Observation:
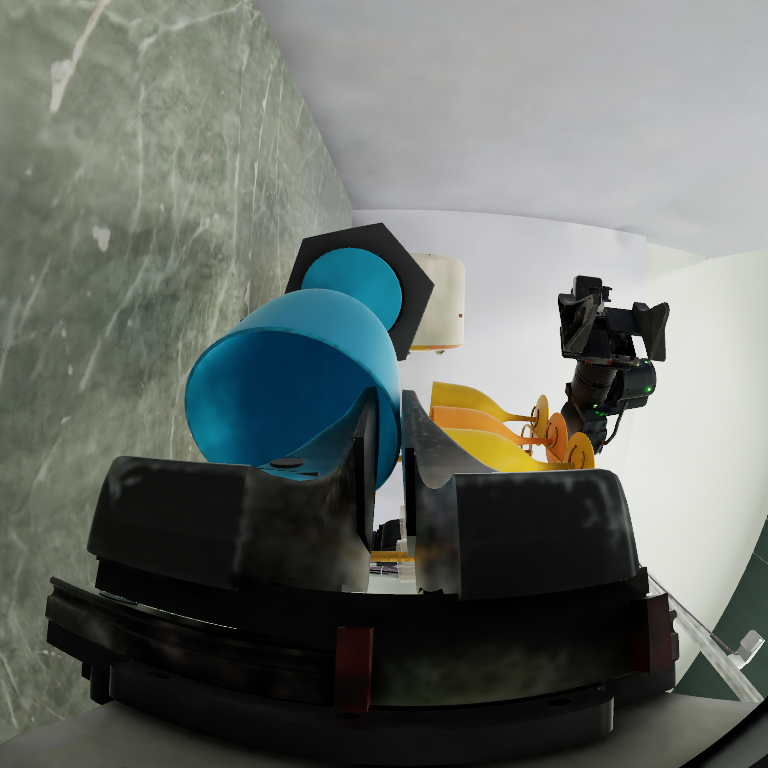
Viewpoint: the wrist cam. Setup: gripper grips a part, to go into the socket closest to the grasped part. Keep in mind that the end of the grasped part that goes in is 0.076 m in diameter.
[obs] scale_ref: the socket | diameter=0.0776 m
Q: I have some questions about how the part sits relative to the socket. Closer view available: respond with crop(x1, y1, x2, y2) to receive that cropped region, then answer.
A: crop(140, 120, 560, 540)
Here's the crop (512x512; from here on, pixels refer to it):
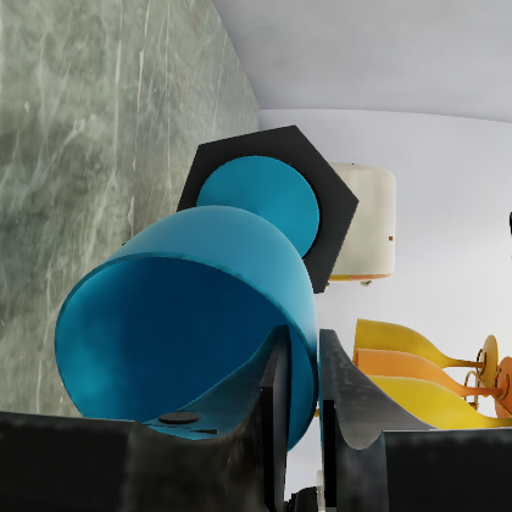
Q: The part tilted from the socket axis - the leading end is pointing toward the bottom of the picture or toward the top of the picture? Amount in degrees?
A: Up, 16°
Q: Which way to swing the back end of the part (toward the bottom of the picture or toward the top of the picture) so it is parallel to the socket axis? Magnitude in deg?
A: Up, 16°
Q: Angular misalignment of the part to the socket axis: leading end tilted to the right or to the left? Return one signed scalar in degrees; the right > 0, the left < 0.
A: 0
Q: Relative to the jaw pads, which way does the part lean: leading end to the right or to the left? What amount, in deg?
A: Right, 2°
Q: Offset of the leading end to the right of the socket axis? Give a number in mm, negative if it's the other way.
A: -1
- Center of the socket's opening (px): (260, 217)
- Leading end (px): (256, 216)
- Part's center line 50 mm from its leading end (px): (242, 244)
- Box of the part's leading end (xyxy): [196, 155, 319, 273]
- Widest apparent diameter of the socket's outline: 121 px
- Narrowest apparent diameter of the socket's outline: 120 px
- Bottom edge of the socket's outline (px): (261, 277)
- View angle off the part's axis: 19°
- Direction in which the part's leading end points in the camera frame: [0.07, -0.50, 0.86]
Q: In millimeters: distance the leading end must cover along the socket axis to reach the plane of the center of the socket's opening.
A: Hard to tell when looking along the axis: probably 0 to 25 mm. A side view would help.
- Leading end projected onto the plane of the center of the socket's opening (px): (259, 216)
